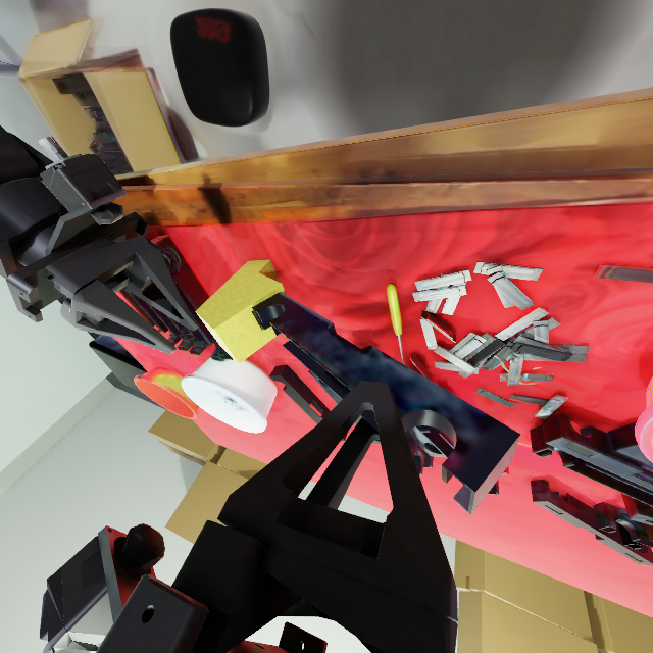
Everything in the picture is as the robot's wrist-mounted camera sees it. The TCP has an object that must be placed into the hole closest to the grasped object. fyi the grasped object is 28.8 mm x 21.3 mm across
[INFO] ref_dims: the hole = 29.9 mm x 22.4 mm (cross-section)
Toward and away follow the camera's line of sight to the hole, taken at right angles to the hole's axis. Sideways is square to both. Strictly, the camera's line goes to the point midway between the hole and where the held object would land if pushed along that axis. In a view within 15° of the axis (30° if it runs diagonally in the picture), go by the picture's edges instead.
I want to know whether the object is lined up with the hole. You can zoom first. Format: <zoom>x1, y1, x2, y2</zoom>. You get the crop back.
<zoom>210, 200, 370, 360</zoom>
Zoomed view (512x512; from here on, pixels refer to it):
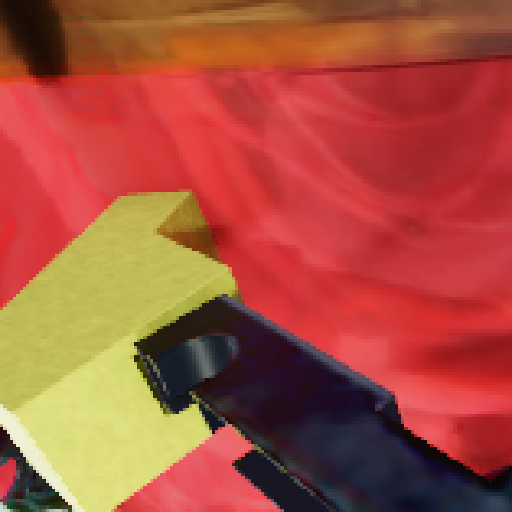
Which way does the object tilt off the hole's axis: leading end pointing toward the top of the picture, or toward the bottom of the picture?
Up
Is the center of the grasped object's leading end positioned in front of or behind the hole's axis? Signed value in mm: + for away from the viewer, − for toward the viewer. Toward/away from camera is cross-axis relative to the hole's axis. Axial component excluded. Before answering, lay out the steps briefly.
Leading end at (194, 349), hole at (192, 358)
Gap along the axis ≈ 2.7 mm
Pushed straight in, it lands at (189, 346)
Its miss has a component of 9.4 px toward the viewer
Scale that way ≈ 2.96 px/mm
Offset = 9.4 / 2.96 = 3.2 mm
So: -3.2
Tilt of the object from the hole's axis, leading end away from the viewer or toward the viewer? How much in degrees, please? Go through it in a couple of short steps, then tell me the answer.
If it were straight, the object would be seen about 36° from end-on
It's seen about 32° from end-on
Its tail end leans 36 - 32 = 4° toward the viewer, so its leading end points away from the viewer
So: 4° away
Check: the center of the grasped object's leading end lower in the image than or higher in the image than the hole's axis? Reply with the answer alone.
Higher
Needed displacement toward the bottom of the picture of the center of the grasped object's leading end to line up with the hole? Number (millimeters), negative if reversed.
2.3
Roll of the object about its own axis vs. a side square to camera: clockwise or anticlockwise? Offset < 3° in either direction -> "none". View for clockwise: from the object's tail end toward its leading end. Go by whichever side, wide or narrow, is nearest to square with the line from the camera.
Clockwise
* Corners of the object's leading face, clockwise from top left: (132, 343), (223, 291), (249, 353), (164, 405)
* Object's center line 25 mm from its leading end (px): (236, 380)
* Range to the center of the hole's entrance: 24.9 cm
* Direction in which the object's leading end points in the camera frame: [-0.58, -0.37, 0.72]
